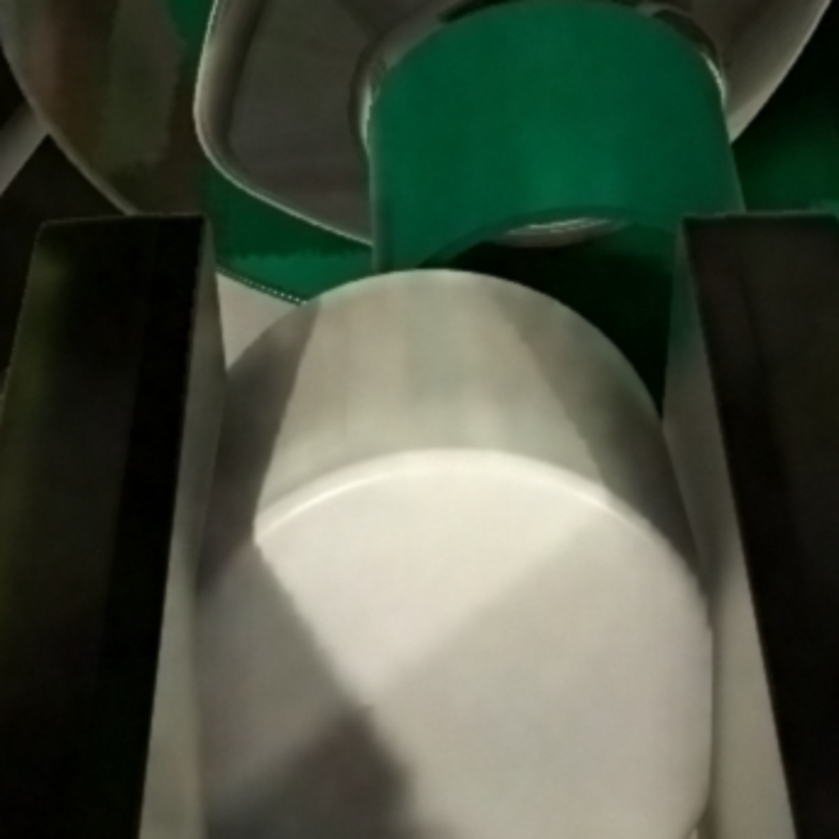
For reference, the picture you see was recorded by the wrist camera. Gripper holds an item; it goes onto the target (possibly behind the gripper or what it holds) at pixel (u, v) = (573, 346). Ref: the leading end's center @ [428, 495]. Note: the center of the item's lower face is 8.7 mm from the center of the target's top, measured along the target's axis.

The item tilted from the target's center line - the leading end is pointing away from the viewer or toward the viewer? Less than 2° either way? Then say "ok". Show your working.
If it were straight, the item would be seen about 53° from end-on
It's seen about 29° from end-on
Its tail end leans 53 - 29 = 24° toward the viewer, so its leading end points away from the viewer
Answer: away

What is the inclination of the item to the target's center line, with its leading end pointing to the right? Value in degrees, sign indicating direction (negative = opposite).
-2

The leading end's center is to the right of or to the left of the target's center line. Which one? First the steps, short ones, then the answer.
Leading end at [428, 495], target at [573, 346]
Gap along the axis ≈ 8.7 mm
Pushed straight on, it lands at [422, 354]
Its miss has a component of 151.2 px to the left
Scale that way ≈ 19.59 px/mm
Offset = 151.2 / 19.59 = 7.7 mm
Answer: left

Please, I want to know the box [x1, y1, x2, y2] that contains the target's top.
[375, 207, 769, 471]

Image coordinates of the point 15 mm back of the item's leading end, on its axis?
[444, 677]

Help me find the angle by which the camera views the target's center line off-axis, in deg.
49°

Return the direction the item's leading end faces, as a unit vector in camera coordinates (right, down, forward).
[-0.03, -0.23, 0.97]

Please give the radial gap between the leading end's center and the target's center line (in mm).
7.7 mm
